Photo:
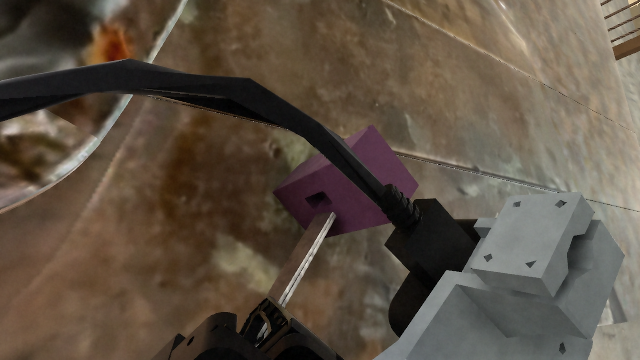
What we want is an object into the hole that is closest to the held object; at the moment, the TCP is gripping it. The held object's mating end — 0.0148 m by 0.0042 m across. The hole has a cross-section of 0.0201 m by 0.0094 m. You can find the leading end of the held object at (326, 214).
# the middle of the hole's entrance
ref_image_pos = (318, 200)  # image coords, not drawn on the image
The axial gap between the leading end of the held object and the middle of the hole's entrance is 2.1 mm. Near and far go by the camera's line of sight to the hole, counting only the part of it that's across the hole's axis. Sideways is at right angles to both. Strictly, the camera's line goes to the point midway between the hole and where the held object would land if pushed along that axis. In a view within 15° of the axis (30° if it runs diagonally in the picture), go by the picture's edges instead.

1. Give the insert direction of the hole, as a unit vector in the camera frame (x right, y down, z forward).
[0.54, -0.61, 0.58]
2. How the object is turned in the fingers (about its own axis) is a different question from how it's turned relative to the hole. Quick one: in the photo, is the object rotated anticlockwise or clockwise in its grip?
It's rotated clockwise in its grip.
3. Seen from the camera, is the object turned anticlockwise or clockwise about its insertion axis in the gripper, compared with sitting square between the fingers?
Clockwise
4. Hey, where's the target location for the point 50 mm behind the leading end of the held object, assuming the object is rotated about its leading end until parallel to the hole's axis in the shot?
(274, 279)
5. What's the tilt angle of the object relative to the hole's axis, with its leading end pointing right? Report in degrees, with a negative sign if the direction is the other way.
-7
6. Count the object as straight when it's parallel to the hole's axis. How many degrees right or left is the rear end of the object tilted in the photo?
7° right.
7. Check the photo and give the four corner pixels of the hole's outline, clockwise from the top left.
(304, 198), (323, 190), (333, 203), (314, 209)
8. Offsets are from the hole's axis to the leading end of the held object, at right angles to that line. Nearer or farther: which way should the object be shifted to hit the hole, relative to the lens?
Nearer
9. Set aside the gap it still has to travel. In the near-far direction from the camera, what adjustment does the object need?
Move it nearer the camera.
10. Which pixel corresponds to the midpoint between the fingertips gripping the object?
(268, 311)
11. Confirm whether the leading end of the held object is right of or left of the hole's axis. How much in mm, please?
Right, 8.8 mm
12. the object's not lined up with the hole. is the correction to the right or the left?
to the left
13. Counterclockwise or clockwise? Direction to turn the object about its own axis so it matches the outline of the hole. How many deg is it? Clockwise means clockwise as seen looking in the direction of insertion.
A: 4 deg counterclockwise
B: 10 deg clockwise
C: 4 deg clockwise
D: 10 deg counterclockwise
D
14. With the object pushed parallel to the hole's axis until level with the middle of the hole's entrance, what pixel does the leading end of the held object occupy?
(328, 212)
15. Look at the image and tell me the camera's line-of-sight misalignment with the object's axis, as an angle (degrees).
59 deg
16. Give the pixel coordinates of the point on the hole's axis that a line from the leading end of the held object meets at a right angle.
(316, 203)
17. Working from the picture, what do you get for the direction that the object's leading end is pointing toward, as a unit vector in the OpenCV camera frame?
[0.45, -0.69, 0.57]
